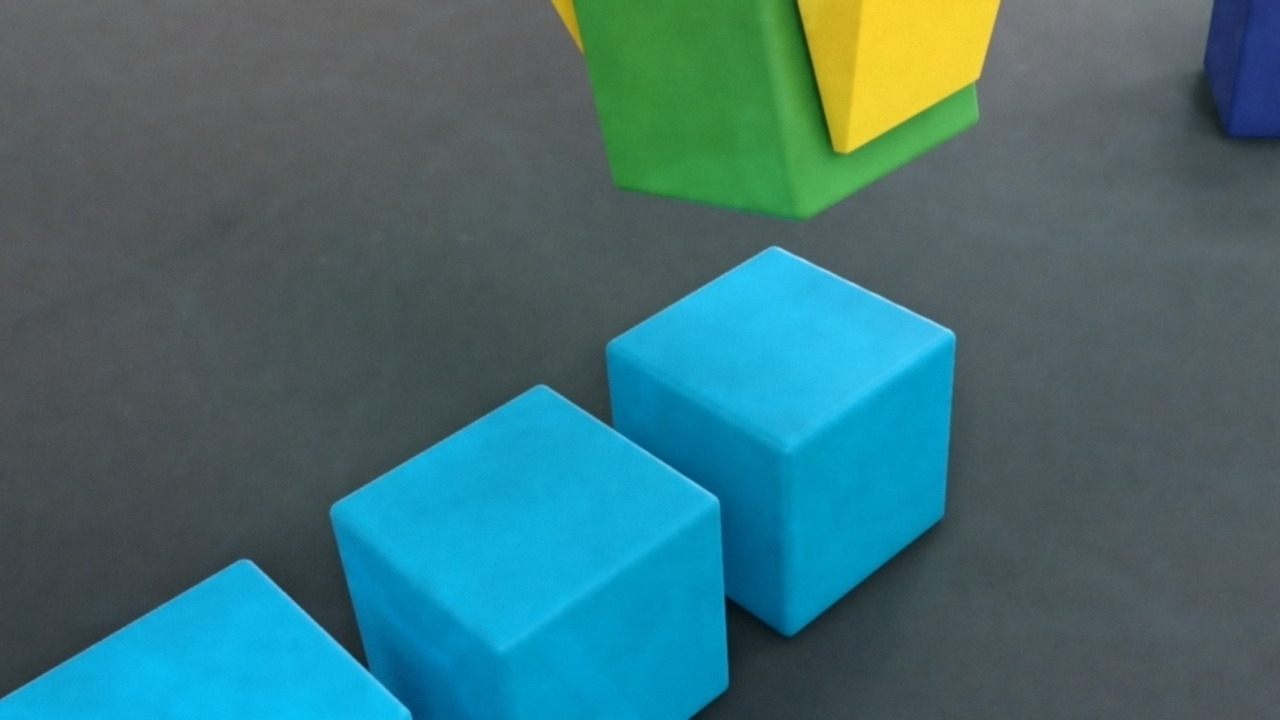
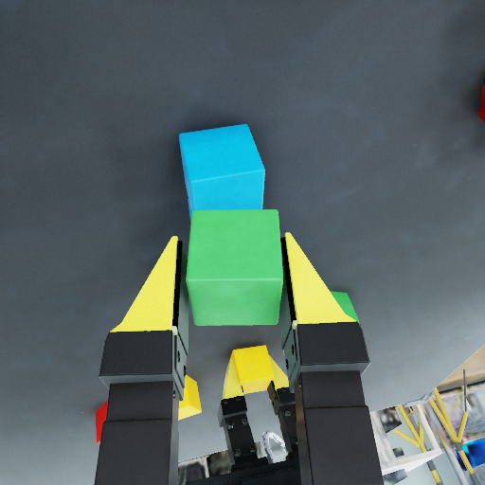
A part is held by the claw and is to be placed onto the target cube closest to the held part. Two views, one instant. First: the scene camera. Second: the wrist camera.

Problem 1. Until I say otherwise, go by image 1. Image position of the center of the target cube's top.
[778, 336]

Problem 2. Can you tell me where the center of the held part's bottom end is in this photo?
[794, 158]

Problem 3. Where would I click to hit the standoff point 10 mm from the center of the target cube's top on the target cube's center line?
[777, 265]

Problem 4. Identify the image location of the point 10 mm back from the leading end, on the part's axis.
[779, 72]

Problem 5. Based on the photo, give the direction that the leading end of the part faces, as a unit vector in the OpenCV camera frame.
[0.21, 0.88, 0.42]

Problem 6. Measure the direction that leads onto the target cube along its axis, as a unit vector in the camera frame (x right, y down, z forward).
[0.07, 0.80, 0.59]

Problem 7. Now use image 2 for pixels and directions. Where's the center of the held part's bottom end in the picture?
[235, 235]

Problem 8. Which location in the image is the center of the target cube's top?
[228, 202]

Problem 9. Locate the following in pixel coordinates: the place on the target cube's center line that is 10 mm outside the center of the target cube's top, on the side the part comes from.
[234, 220]

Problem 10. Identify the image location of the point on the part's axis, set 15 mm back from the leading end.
[235, 268]

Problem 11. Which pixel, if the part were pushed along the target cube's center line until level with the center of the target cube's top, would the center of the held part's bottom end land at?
[224, 194]

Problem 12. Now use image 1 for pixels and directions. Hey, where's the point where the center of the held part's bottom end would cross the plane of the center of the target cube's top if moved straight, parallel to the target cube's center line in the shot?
[796, 311]

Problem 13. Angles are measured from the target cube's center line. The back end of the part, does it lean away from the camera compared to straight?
Yes

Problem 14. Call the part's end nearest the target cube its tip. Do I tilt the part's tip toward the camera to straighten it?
No.

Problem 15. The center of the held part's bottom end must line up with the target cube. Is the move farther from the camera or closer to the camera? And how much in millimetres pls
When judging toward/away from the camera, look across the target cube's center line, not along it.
5.0 mm closer

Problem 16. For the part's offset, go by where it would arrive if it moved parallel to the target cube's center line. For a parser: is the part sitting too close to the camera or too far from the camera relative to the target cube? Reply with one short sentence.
It is too far from the camera.

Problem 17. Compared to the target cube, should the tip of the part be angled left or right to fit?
Left.

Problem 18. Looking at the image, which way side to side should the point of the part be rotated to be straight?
Left

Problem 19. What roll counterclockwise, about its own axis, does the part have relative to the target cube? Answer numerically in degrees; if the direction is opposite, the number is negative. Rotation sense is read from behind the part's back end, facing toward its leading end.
1
